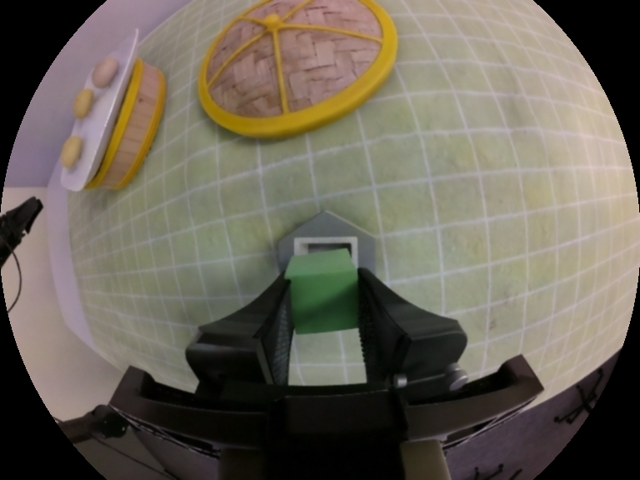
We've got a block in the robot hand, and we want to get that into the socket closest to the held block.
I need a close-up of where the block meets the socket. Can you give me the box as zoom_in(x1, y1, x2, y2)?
zoom_in(260, 220, 370, 330)
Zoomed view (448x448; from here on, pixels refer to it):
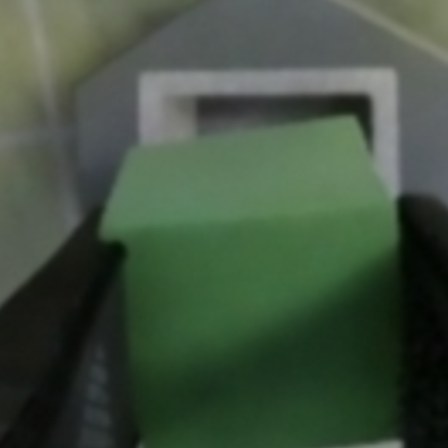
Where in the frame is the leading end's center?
(255, 233)
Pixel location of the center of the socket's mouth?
(266, 198)
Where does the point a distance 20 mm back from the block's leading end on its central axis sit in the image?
(259, 290)
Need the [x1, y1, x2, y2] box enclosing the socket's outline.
[157, 91, 376, 300]
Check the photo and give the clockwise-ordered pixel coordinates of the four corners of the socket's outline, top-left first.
(157, 95), (373, 91), (376, 300), (168, 293)
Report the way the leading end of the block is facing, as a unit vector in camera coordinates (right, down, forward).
[-0.02, -0.23, 0.97]
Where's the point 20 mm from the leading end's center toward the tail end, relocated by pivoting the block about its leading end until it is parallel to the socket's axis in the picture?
(223, 271)
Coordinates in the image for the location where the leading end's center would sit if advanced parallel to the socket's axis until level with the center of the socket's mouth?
(275, 209)
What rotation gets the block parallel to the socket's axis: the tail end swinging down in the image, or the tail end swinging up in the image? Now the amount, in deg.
7 degrees up
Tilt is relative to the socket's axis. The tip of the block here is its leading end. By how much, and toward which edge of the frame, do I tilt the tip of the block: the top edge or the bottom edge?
7° toward the bottom edge
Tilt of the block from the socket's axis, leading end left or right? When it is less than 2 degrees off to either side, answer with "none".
Left
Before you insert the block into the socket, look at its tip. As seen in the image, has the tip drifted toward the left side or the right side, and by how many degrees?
The left side, 14 degrees
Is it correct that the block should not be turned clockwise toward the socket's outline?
No
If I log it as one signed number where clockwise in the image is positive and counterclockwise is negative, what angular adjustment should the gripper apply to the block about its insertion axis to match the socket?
5°
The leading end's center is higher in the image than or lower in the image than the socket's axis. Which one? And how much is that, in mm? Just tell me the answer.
2 mm lower
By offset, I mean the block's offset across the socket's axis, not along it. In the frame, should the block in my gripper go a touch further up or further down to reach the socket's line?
up
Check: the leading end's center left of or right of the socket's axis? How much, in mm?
1 mm right
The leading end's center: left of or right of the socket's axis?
Right
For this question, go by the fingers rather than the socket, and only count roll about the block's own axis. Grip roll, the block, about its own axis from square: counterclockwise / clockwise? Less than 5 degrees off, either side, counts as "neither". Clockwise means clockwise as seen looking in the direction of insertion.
Counterclockwise
